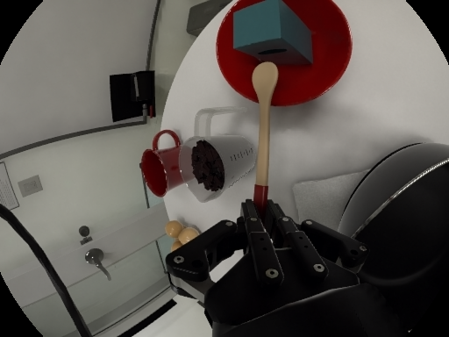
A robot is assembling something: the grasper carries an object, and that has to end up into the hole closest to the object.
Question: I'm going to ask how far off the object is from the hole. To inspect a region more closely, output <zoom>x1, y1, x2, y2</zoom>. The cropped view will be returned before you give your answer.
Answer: <zoom>180, 20, 330, 170</zoom>
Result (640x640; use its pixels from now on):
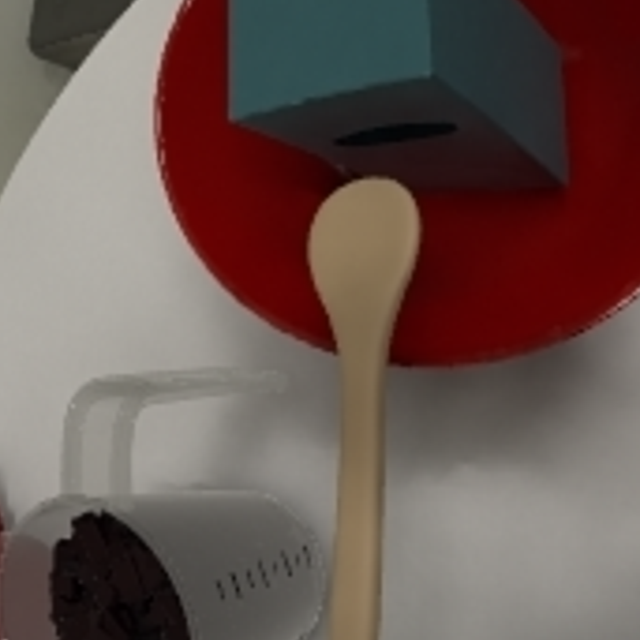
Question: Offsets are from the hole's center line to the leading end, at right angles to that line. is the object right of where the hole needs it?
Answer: no
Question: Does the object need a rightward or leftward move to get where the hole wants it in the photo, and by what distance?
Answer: Rightward, 8 mm
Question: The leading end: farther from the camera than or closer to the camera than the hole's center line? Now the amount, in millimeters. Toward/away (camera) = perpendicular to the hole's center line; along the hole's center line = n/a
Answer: Can't tell exactly from this view: somewhere between 9 mm closer and 3 mm farther. I'd look again from closer, or from another side.
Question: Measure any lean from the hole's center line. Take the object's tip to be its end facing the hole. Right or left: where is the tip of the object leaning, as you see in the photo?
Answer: left
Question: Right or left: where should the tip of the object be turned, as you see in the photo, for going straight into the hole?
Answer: right
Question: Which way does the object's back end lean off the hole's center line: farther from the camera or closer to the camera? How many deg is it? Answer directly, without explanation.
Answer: 13 degrees closer
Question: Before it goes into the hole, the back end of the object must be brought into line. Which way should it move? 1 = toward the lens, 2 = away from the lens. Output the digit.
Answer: 2
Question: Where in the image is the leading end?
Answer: (360, 182)
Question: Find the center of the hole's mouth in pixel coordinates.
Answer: (392, 134)
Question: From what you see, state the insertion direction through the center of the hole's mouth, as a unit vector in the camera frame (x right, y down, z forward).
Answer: [0.02, -0.94, -0.33]
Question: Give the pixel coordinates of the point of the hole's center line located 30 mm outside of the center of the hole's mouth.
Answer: (393, 248)
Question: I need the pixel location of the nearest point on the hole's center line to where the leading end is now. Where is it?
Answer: (393, 190)
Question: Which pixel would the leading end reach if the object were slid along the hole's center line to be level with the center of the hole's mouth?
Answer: (360, 125)
